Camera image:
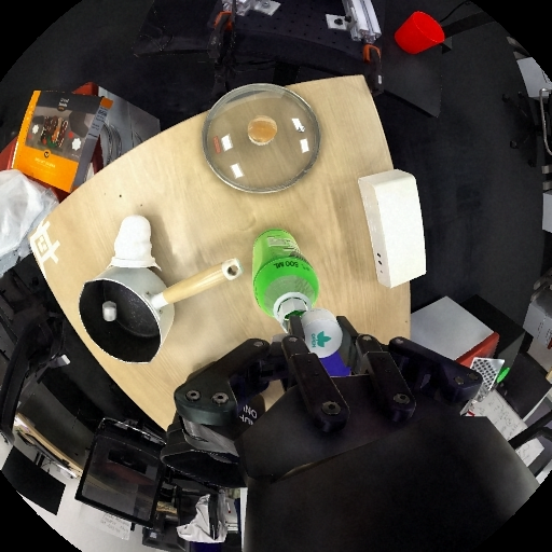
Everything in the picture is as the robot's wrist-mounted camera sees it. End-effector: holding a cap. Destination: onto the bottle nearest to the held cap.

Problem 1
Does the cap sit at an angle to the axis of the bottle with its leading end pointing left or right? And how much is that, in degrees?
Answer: 2° right
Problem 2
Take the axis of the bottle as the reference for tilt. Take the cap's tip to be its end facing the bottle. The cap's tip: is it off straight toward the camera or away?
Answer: Away, by 11°.
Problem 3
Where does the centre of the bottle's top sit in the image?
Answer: (296, 322)
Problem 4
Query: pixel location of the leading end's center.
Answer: (316, 326)
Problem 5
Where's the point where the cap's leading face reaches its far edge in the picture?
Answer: (321, 342)
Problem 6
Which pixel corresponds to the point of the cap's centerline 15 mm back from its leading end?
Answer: (319, 335)
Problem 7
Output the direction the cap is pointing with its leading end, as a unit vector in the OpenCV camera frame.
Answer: [0.01, -0.22, 0.98]
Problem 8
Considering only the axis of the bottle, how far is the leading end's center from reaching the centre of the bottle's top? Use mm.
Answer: 9.2 mm
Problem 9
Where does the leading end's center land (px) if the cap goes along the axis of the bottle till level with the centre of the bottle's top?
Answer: (313, 319)
